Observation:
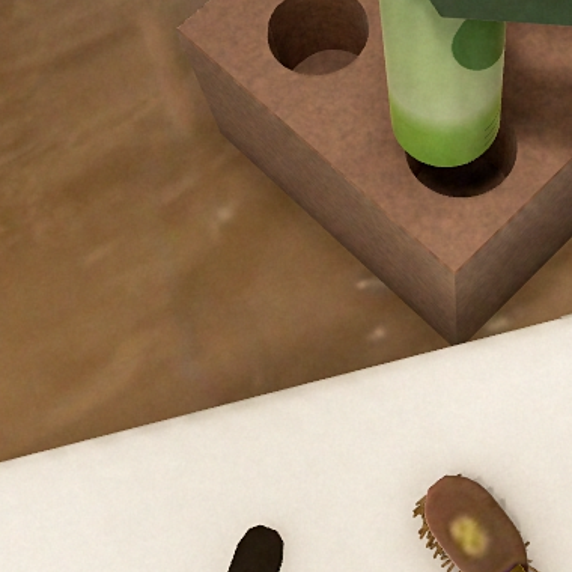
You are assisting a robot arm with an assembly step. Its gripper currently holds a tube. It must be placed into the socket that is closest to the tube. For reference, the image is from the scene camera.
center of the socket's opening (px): (460, 145)
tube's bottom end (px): (445, 122)
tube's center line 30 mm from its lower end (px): (443, 31)
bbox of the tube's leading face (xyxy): [393, 77, 498, 169]
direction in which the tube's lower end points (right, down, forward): [0.15, 0.43, 0.89]
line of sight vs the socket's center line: 27.3 degrees
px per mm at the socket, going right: 5.5
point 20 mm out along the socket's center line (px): (459, 91)
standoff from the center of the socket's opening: 7.1 mm
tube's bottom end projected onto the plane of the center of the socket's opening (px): (446, 140)
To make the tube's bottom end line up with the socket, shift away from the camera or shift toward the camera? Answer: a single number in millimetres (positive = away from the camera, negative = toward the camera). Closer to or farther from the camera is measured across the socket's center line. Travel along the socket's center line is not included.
-1.1
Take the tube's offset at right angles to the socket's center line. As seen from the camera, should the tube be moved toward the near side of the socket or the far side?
near
